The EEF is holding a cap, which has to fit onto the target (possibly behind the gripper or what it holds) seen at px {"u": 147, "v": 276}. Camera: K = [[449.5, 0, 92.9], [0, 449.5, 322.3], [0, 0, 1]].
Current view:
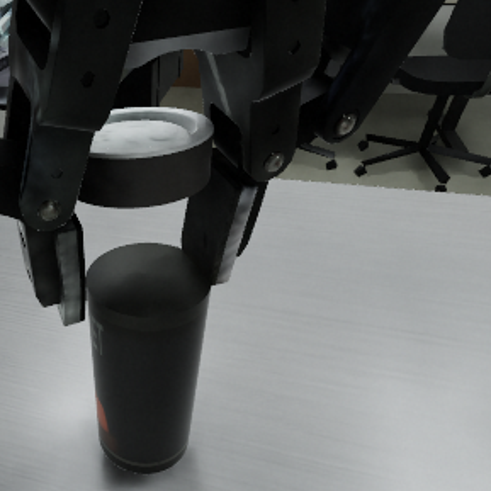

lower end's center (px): (134, 176)
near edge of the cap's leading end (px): (132, 208)
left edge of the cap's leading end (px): (62, 179)
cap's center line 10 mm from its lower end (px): (133, 139)
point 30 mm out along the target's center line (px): (150, 189)
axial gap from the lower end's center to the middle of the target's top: 33.1 mm
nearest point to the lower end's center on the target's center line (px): (151, 178)
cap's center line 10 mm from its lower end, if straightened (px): (134, 140)
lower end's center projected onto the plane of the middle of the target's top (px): (133, 273)

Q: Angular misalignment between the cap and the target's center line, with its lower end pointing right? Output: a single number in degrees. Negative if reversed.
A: 2

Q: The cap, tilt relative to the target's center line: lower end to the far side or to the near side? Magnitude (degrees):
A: near side, 3°

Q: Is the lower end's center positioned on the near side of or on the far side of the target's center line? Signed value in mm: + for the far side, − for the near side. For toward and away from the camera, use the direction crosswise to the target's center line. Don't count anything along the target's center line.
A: 1.3
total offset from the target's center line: 4.7 mm
